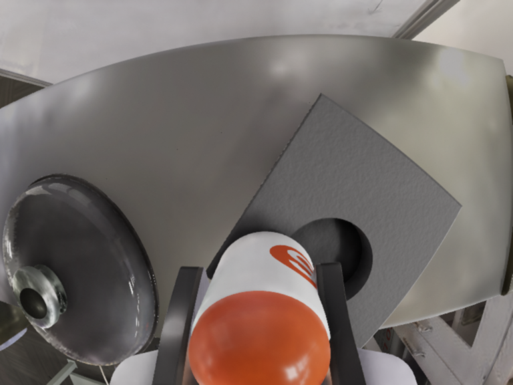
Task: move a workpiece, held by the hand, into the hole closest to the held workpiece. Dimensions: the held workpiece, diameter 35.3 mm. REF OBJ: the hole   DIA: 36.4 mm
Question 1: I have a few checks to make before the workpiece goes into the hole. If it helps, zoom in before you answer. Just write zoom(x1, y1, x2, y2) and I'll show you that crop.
zoom(100, 65, 420, 385)
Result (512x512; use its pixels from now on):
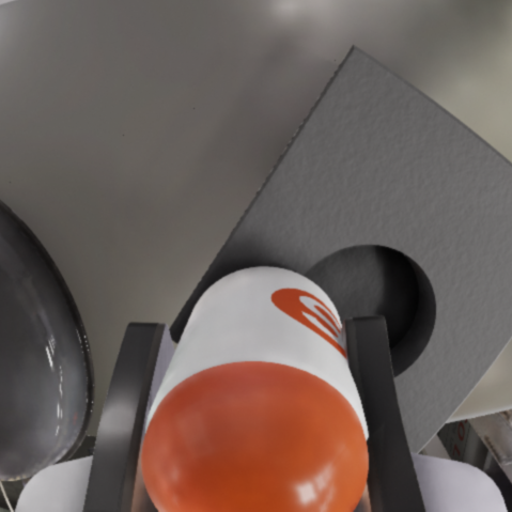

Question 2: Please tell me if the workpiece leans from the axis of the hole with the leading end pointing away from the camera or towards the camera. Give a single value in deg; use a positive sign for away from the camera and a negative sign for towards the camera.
2

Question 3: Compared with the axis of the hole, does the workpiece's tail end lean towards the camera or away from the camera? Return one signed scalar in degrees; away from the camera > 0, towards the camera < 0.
-2

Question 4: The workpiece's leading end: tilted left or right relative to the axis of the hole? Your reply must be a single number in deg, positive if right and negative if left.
0

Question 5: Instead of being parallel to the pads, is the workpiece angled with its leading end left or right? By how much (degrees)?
1 deg right

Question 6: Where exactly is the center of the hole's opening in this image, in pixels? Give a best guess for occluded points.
(363, 321)

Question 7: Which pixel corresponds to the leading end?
(264, 338)

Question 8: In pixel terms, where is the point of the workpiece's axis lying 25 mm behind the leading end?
(260, 388)

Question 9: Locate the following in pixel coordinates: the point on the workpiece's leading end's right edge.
(339, 321)

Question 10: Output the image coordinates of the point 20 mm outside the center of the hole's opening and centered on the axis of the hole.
(383, 358)

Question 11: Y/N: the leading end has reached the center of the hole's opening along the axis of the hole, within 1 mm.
Yes

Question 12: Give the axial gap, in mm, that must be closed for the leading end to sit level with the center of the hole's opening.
1 mm

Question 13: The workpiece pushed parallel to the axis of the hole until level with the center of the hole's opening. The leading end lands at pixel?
(264, 337)
